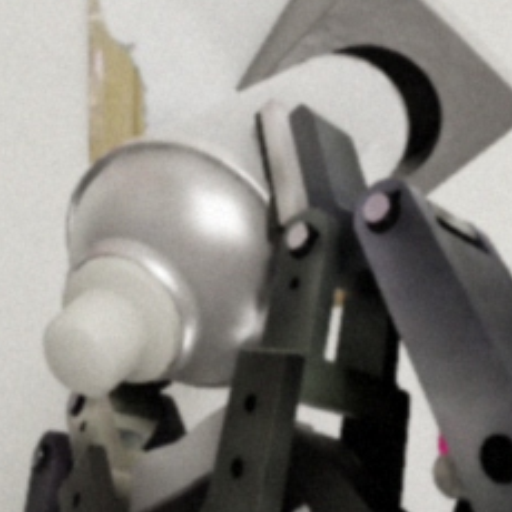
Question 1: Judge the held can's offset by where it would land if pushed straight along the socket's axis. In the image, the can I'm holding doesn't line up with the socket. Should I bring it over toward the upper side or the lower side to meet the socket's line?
upper
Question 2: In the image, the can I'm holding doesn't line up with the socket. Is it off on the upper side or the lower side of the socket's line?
lower
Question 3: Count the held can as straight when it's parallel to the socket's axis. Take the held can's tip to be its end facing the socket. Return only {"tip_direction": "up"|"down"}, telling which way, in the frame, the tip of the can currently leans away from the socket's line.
{"tip_direction": "down"}
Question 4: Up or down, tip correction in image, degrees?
Up 4°
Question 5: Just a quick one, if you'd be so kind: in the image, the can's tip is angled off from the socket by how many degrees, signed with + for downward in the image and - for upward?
+4°
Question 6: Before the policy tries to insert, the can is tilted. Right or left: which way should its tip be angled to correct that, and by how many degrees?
Left, 3 degrees
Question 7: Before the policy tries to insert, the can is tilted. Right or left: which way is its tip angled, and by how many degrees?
Right, 3 degrees
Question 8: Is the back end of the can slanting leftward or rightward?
It slants leftward.
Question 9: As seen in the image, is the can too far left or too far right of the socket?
Too far left
